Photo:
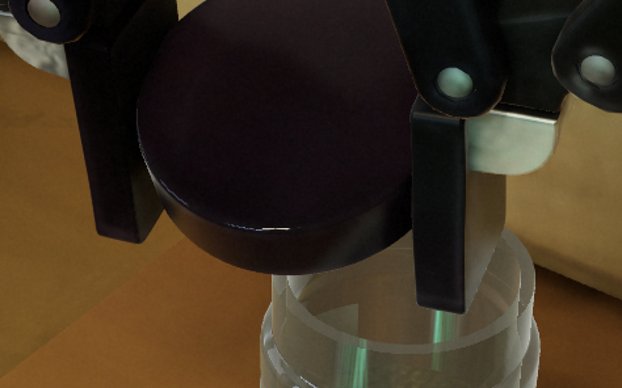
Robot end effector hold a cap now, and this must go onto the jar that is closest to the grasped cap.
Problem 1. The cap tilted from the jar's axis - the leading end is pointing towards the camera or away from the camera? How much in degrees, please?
away, 23 degrees
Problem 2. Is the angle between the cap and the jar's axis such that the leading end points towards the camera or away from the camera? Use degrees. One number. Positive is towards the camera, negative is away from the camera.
-23
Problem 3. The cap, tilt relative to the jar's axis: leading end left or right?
right
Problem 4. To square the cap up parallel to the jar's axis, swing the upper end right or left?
right
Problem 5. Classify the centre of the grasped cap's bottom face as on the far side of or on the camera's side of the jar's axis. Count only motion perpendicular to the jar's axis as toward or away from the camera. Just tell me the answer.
far side
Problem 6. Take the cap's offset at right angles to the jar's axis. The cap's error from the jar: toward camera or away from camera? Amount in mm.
Away from camera, 6.2 mm.
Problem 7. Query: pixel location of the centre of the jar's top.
(403, 270)
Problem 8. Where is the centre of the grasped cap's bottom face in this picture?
(303, 142)
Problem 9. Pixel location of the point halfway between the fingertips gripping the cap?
(302, 240)
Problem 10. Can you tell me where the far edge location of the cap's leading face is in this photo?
(300, 18)
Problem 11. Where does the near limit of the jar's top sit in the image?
(403, 354)
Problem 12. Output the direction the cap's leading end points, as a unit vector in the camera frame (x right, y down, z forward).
[0.12, 0.48, 0.87]
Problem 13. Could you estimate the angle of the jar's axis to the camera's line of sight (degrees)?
53 degrees
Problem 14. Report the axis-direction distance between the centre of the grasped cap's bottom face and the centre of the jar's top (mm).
17.6 mm
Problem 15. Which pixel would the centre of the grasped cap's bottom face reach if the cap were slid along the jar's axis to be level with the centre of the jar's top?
(302, 241)
